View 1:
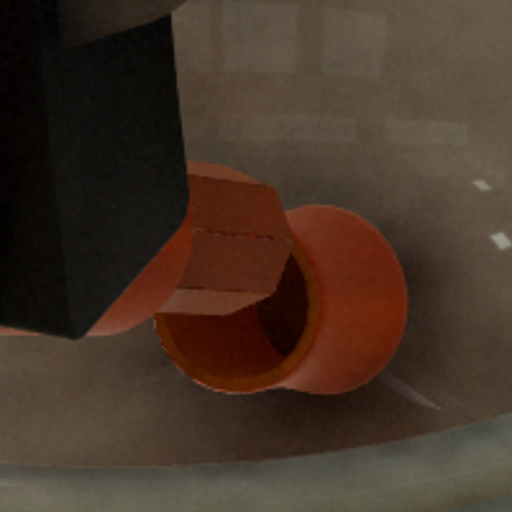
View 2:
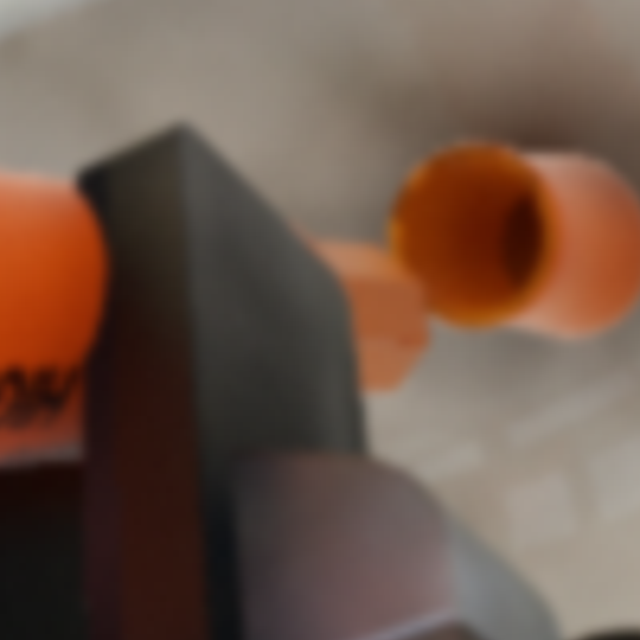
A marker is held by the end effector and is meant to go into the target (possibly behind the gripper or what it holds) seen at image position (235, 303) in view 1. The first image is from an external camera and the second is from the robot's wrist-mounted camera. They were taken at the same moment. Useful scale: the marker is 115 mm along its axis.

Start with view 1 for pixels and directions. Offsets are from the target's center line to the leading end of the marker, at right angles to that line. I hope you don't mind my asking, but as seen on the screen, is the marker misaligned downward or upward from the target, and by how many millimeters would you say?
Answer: Upward, 6 mm

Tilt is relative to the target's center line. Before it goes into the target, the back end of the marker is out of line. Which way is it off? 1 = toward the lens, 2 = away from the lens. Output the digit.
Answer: 2

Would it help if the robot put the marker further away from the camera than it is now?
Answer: Yes
